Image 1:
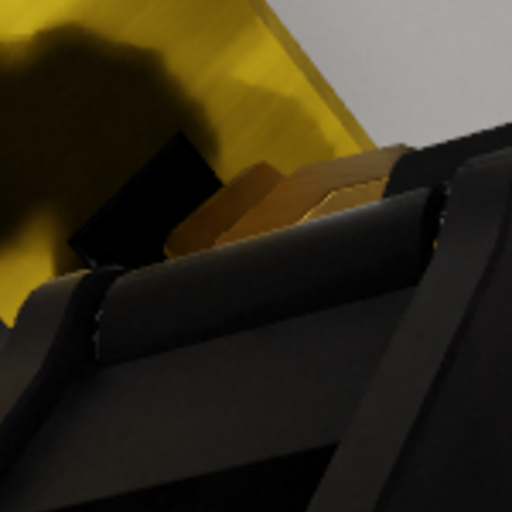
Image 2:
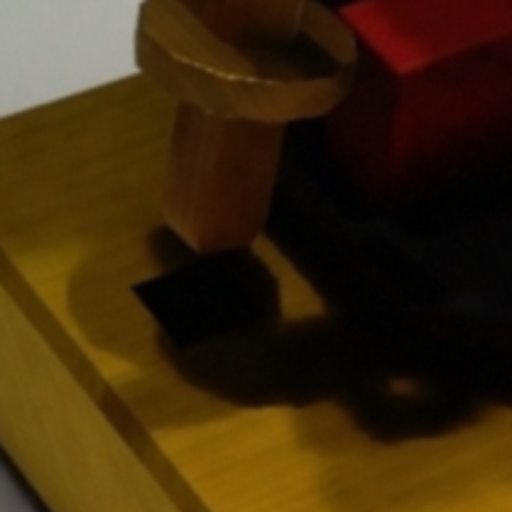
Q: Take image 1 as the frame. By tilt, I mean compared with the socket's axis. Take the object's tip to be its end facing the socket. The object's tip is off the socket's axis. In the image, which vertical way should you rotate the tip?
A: Down
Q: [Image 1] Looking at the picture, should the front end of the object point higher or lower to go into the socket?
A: lower
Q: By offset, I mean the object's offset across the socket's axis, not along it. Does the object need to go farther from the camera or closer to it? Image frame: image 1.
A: Farther from the camera, by 1.2 mm.
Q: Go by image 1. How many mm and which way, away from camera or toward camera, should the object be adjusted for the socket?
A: 1.2 mm away from the camera.
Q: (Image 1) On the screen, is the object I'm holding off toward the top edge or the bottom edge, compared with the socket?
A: top
